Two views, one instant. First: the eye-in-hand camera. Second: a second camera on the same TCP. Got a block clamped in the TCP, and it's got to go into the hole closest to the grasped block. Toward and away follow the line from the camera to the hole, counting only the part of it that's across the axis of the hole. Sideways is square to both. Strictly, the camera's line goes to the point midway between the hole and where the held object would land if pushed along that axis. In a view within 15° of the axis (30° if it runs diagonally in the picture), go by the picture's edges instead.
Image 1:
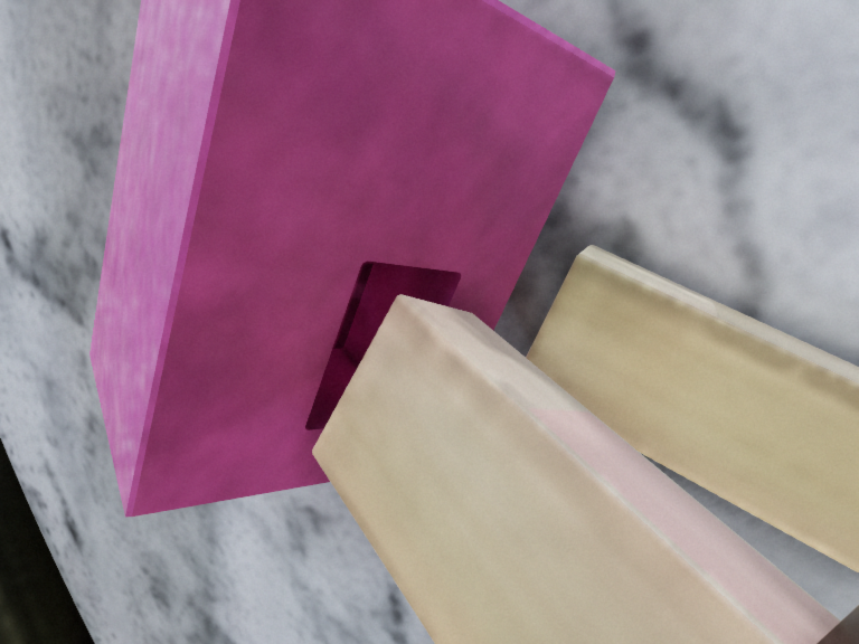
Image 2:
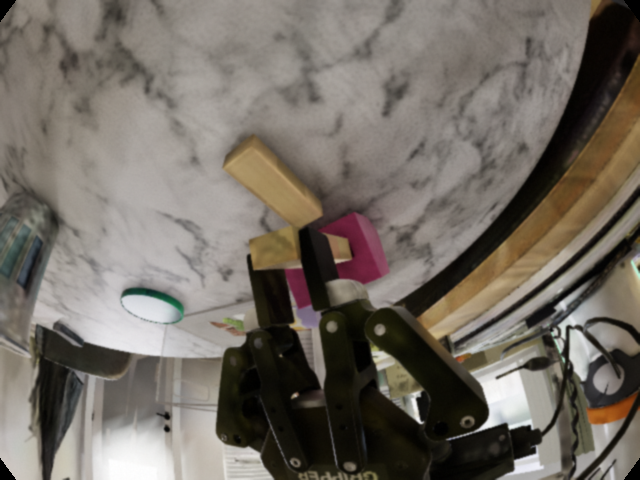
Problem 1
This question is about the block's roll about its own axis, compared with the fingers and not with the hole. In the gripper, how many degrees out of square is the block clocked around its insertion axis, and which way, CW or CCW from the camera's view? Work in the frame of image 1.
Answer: 6.9° CW

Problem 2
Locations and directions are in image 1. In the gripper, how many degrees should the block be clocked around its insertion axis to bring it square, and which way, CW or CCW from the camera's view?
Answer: 6.9° CCW

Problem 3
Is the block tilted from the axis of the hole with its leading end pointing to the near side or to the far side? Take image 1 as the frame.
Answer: Near side

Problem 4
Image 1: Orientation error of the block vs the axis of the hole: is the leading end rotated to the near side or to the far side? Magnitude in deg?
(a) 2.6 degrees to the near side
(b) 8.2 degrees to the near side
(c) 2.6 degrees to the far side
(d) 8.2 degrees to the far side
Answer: a

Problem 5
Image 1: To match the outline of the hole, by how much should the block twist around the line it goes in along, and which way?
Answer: Anticlockwise, 9.7°.

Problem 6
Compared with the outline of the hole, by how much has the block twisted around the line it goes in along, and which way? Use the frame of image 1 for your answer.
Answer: Clockwise, 9.7°.
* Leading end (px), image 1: (392, 379)
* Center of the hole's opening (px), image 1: (383, 351)
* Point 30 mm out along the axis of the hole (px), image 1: (524, 515)
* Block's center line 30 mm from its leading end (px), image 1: (553, 560)
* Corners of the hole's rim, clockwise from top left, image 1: (363, 260), (462, 272), (399, 420), (303, 430)
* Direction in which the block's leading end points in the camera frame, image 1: [-0.57, -0.53, 0.63]
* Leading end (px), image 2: (333, 253)
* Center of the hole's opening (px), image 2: (334, 252)
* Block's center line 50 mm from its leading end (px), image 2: (297, 250)
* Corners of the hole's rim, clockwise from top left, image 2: (314, 249), (345, 234), (354, 256), (322, 270)
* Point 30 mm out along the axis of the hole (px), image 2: (316, 254)
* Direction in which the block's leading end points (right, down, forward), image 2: [0.42, 0.07, 0.91]
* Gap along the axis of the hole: 0.47 cm
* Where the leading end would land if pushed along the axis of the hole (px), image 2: (336, 252)
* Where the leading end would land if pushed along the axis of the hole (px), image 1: (376, 359)
